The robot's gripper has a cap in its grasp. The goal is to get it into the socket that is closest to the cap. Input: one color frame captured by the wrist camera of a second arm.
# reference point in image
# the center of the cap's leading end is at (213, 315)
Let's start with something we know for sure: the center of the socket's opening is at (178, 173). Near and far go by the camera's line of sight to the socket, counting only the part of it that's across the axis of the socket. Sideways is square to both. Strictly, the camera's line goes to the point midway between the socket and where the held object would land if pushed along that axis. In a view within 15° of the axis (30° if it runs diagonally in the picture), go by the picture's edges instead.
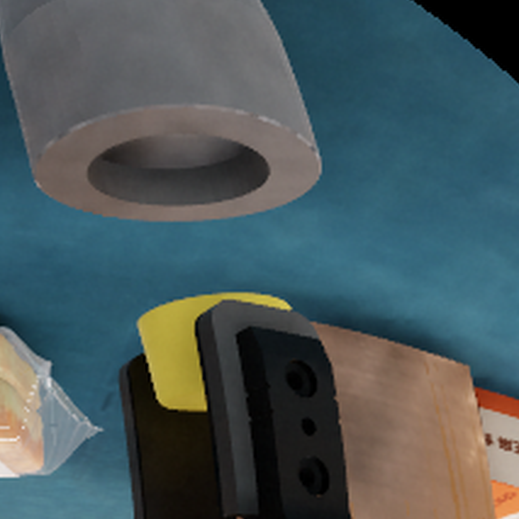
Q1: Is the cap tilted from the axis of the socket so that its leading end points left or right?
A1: Left
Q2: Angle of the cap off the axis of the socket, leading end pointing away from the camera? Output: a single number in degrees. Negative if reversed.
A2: 0.3
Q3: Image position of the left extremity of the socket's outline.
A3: (88, 181)
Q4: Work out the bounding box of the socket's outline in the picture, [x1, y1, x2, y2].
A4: [86, 133, 269, 206]
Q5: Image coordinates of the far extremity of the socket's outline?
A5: (186, 205)
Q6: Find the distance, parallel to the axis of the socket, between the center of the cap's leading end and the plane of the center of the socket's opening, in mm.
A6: 32.0 mm
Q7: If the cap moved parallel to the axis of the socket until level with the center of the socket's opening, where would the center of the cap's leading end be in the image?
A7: (185, 174)
